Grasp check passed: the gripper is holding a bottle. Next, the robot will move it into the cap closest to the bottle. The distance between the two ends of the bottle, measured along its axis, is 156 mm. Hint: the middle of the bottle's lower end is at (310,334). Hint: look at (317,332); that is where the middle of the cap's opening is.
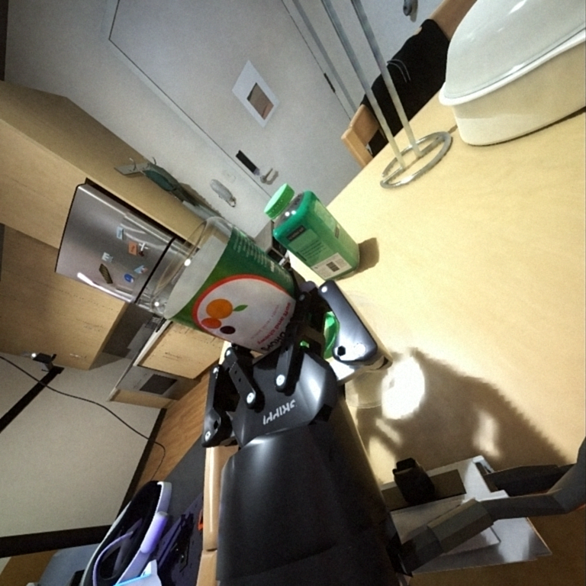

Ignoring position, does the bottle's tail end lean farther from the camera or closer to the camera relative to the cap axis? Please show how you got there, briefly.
If it were straight, the bottle would be seen about 49° from end-on
It's seen about 41° from end-on
Its tail end leans 49 - 41 = 8° closer to the camera, so its leading end points farther from the camera
Final answer: closer
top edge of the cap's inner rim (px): (327,313)
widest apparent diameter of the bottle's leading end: 42 px
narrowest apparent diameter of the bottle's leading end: 32 px
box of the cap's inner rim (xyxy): [301, 312, 335, 354]
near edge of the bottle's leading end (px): (326,343)
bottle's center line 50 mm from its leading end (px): (283,318)
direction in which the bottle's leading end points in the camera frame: [0.64, 0.48, 0.61]
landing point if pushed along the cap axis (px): (316,337)
